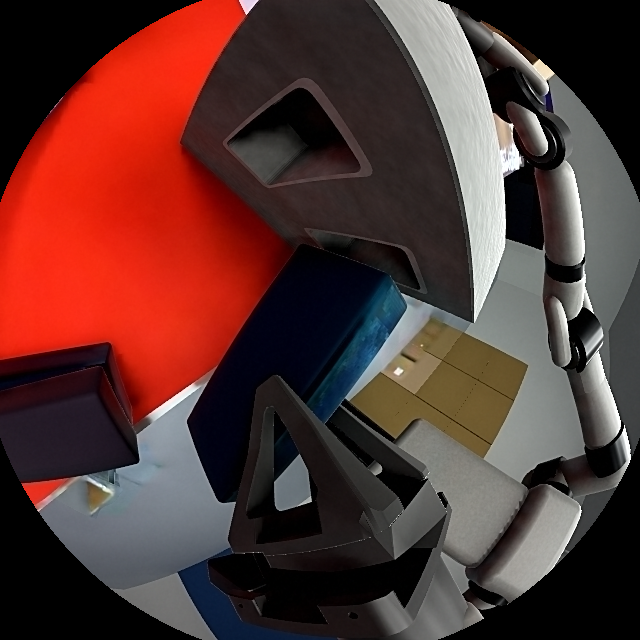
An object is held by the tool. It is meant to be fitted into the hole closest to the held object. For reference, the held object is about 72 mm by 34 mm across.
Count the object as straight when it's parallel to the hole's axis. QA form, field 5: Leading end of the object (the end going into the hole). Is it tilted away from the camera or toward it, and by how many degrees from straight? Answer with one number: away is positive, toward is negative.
-4°
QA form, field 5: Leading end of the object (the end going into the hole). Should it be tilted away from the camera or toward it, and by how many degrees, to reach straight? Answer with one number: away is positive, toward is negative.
4°
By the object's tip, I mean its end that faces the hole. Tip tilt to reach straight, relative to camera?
4° away from the camera.
